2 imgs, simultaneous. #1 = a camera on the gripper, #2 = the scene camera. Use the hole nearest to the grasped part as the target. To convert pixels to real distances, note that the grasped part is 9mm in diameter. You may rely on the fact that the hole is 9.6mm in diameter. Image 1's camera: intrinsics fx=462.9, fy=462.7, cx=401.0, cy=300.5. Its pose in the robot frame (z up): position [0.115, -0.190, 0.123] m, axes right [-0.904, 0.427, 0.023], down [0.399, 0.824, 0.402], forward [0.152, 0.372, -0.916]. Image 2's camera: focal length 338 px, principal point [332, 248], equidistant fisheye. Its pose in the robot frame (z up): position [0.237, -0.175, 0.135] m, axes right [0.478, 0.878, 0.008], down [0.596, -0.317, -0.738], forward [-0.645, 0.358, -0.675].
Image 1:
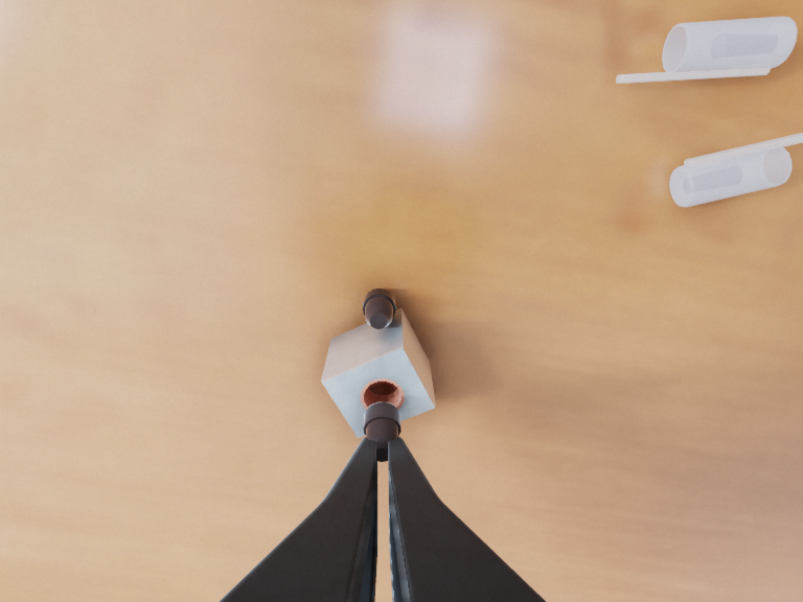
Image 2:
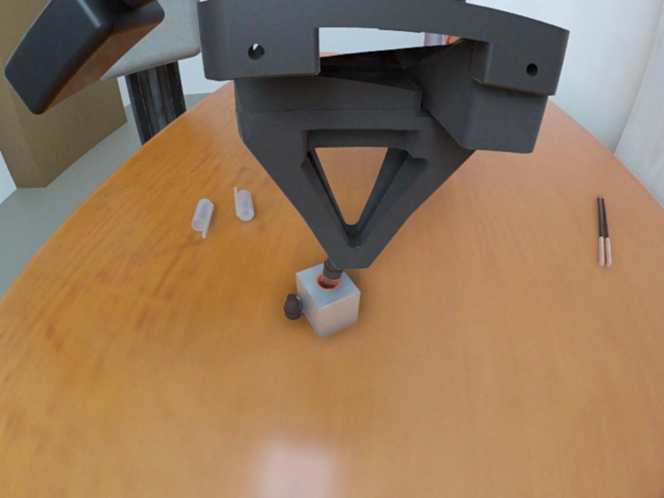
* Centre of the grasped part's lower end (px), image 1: [382, 412]
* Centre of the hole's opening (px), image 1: [382, 397]
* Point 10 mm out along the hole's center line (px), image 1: [381, 422]
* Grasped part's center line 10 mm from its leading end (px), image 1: [382, 444]
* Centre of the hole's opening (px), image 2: [328, 280]
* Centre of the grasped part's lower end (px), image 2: [332, 274]
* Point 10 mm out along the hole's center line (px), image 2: [328, 264]
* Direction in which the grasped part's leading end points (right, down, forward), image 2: [-0.17, 0.74, 0.65]
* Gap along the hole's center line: 4.2 mm
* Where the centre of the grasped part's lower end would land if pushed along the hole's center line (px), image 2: [332, 280]
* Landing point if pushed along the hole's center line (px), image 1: [382, 402]
